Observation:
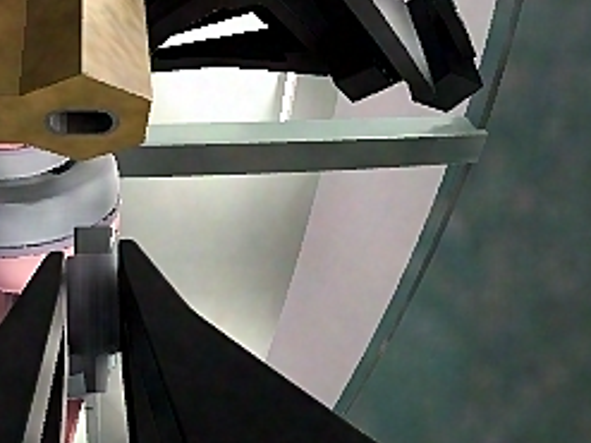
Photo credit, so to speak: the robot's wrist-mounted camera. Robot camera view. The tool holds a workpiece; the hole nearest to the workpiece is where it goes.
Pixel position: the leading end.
(92, 228)

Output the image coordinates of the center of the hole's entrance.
(81, 122)

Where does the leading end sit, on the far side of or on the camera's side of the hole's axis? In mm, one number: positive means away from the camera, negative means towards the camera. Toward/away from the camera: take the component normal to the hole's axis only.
-1.9

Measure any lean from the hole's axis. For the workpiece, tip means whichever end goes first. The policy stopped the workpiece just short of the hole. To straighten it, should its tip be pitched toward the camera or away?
Its tip should be pitched away from the camera.

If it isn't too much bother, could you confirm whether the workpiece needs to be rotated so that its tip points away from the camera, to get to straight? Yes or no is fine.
Yes

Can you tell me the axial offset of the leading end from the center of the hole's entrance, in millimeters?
28.3

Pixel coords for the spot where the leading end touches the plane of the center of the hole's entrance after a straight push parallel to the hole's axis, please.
(92, 118)

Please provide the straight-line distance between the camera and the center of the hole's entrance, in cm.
13.9 cm

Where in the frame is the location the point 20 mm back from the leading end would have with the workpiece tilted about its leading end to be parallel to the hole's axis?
(92, 319)
